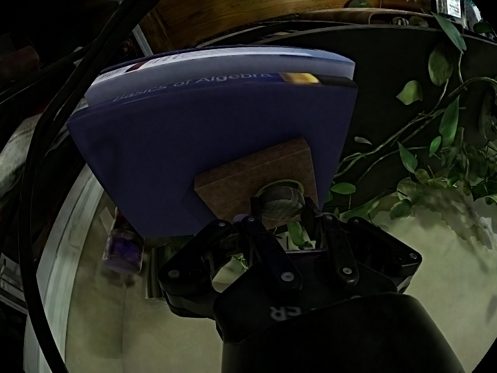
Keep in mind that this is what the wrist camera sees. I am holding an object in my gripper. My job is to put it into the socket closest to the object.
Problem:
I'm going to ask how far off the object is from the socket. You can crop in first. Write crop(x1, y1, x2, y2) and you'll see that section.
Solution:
crop(230, 150, 330, 250)
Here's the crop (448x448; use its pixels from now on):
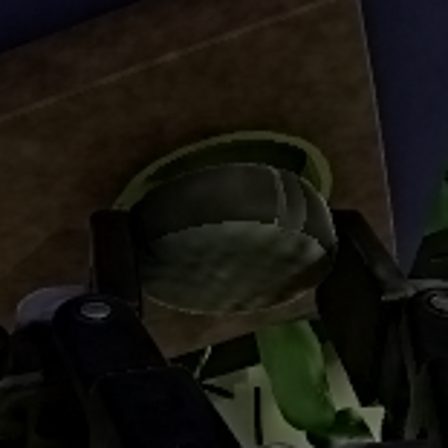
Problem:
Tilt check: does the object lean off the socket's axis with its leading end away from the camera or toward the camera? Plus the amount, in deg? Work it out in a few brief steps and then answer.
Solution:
If it were straight, the object would be seen about 51° from end-on
It's seen about 55° from end-on
Its rear end leans 55 - 51 = 4° away from the camera, so its leading end points toward the camera
Final answer: Toward, 4°
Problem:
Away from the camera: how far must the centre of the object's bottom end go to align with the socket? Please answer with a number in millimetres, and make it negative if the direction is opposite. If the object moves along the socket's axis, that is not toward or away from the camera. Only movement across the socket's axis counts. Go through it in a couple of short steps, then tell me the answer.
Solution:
Leading end at x=223, y=210, socket at x=222, y=208
Gap along the axis ≈ 4.0 mm
Pushed straight in, it lands at x=218, y=194
Its miss has a component of 14.1 px toward the camera
Scale that way ≈ 3.23 px/mm
Offset = 14.1 / 3.23 = 4.4 mm
Final answer: 4.4
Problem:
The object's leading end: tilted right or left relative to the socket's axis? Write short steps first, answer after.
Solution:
Leading end at x=223, y=210
10 mm back along its center line: x=228, y=253
If it were straight, that would be at x=235, y=249
The difference has a component of 8.6 px left
At about 5.33 px/mm, that's 8.6 / 5.33 = 1.6 mm
Its rear end leans asin(1.6 / 10) = 9° that way, so its leading end points right
Final answer: Right
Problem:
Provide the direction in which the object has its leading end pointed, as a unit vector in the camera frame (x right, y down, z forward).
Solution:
[0.00, -0.79, 0.62]
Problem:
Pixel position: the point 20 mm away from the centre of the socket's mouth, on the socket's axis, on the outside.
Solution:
x=247, y=287
